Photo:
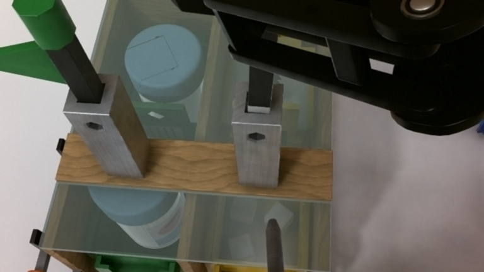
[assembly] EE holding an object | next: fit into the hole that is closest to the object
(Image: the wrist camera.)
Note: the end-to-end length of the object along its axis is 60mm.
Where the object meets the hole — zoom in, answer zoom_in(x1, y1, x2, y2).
zoom_in(140, 42, 370, 272)
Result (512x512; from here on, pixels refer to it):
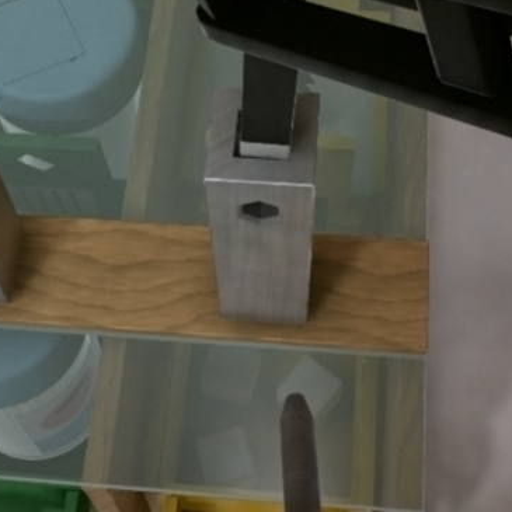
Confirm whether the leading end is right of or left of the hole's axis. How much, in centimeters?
0.9 cm right
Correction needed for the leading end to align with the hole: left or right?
left
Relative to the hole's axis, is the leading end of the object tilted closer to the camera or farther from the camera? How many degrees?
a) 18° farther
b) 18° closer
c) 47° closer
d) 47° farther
a
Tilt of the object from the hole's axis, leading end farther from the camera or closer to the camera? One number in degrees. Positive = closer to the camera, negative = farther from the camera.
-18
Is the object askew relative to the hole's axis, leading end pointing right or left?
left
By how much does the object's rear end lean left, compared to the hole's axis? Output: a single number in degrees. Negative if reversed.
-6
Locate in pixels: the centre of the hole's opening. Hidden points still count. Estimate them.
(259, 212)
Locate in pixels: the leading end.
(295, 397)
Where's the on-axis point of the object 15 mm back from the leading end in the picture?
(300, 471)
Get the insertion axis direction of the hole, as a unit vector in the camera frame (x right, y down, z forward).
[0.09, -0.89, 0.45]
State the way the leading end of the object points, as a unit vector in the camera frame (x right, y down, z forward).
[-0.01, -0.70, 0.71]
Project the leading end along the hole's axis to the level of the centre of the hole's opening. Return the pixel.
(307, 220)
